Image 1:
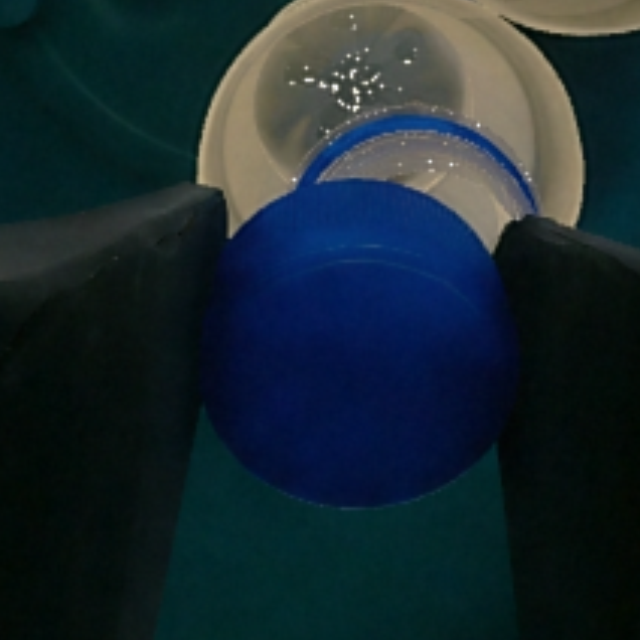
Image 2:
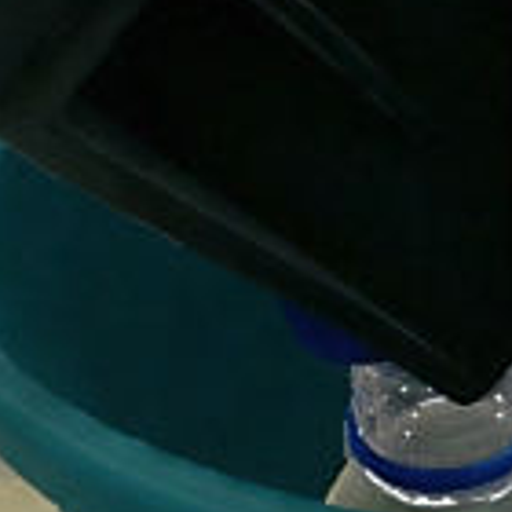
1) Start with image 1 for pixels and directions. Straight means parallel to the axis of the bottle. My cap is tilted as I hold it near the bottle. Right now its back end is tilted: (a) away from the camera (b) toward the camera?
a
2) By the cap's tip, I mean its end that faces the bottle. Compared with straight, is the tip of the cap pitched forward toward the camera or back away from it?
The tip is pitched forward toward the camera.
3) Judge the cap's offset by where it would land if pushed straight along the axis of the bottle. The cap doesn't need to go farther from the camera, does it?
No, it doesn't.
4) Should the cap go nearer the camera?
Yes
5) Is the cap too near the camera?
No
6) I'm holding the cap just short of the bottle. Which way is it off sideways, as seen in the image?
Left.
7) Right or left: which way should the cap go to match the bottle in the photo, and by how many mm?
Right, 8.1 mm
